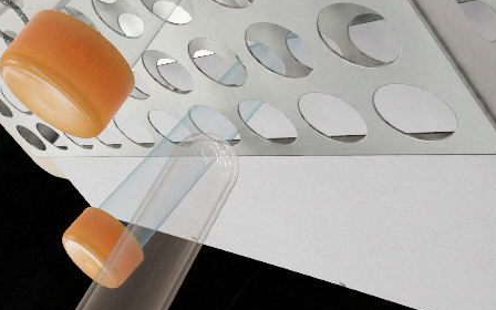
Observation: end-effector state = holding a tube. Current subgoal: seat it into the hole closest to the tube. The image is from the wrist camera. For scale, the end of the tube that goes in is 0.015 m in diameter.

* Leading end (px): x=218, y=142
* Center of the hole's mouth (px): x=278, y=51
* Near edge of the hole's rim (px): x=292, y=31
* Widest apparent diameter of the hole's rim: 77 px
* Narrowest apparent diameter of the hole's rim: 44 px
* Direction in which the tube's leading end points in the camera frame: [0.50, -0.69, 0.52]
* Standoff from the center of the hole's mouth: 29.9 mm
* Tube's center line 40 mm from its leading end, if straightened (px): x=118, y=290
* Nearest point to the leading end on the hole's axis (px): x=217, y=143
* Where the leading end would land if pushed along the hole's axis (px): x=280, y=50
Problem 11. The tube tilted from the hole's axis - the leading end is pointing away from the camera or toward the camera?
Away
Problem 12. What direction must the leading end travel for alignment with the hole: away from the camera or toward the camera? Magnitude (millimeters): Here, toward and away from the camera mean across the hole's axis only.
Away, 0.7 mm
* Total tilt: 8°
